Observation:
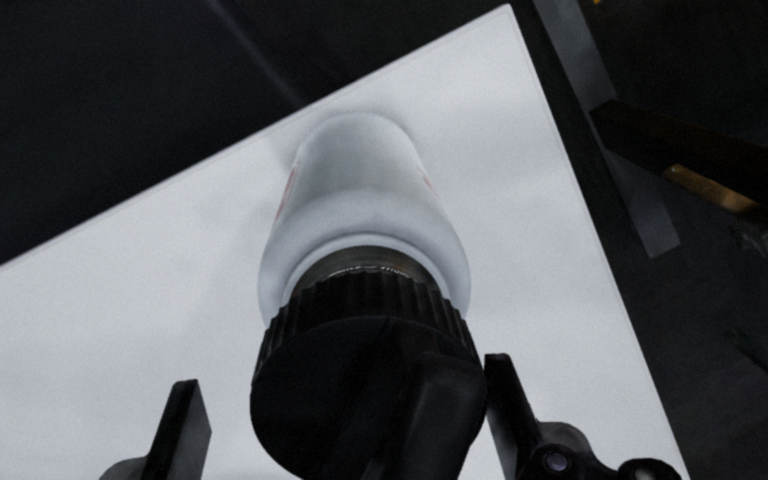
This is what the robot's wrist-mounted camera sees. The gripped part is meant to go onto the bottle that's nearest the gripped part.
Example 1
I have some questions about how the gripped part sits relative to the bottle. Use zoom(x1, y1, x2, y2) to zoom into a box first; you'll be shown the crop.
zoom(180, 80, 560, 460)
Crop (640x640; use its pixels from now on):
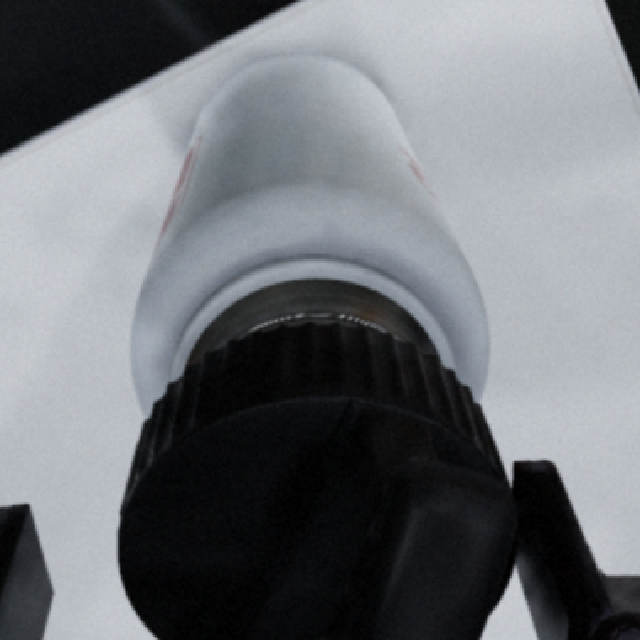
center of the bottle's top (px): (316, 432)
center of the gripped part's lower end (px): (315, 472)
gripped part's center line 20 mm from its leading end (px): (319, 547)
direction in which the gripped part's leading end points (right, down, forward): [-0.06, -0.48, 0.88]
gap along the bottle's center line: 25.3 mm
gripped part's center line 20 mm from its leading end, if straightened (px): (319, 536)
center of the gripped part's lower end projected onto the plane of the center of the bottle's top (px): (312, 406)
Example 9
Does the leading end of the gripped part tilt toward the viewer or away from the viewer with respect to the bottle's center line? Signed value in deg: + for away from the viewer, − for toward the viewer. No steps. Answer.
-7
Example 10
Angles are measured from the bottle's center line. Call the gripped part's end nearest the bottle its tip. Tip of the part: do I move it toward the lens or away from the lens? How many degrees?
Away from the lens, 7°
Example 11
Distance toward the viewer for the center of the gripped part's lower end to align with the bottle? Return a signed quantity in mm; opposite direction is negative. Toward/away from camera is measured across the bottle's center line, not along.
-6.4
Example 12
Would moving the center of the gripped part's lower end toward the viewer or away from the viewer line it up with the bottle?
away
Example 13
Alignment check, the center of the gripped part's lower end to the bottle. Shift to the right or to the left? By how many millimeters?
0.5 mm right
